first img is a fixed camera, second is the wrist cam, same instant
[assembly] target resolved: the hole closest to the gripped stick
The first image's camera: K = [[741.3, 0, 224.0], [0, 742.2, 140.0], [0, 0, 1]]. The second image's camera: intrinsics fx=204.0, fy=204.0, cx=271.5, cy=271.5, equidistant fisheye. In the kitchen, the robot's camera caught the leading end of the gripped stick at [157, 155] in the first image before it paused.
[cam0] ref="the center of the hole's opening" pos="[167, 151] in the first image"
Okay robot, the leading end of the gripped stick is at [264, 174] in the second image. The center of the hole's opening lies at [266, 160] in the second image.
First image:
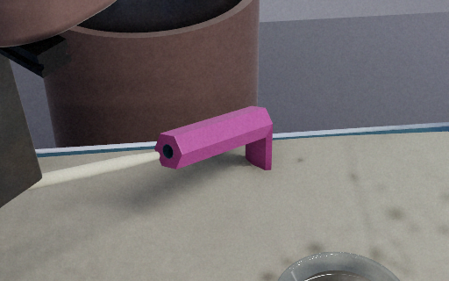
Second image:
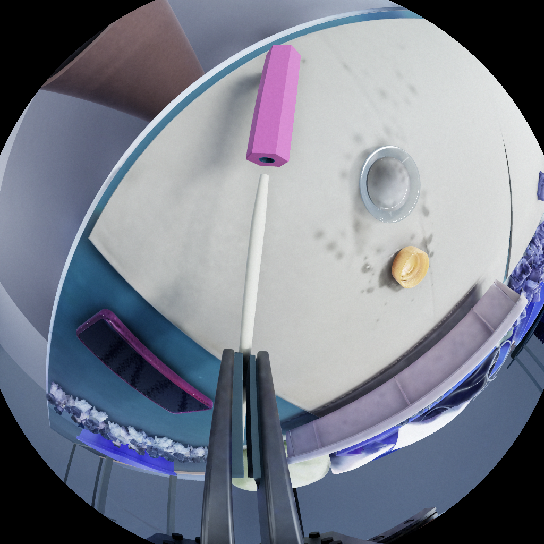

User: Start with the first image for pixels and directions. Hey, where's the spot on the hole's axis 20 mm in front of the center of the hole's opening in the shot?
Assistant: [131, 163]
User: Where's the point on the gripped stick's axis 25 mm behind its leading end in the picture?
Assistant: [110, 165]
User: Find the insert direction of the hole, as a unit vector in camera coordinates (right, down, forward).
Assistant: [0.64, -0.22, 0.73]
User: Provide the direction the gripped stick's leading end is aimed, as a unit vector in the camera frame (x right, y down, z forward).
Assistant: [0.63, -0.14, 0.76]
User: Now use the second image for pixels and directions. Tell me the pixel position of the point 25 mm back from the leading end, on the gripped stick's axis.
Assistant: [255, 242]
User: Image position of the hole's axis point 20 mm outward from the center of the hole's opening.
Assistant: [260, 212]
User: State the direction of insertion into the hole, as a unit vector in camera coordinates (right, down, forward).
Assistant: [0.12, -0.98, -0.19]
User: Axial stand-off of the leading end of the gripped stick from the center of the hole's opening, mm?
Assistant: 6 mm
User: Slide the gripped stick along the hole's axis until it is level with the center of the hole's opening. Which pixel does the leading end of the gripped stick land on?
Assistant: [266, 160]
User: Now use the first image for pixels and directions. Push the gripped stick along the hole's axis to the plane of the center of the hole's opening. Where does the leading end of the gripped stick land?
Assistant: [167, 152]
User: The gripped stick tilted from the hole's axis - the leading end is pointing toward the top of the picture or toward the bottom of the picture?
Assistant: Down
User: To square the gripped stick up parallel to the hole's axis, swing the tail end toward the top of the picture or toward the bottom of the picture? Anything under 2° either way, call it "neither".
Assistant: Down
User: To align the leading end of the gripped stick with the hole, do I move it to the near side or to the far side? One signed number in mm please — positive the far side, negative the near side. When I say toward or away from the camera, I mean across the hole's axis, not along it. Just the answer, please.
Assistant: 0
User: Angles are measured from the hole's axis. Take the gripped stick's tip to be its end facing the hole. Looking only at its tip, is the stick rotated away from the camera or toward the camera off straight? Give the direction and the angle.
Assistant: Away from the camera, 2°
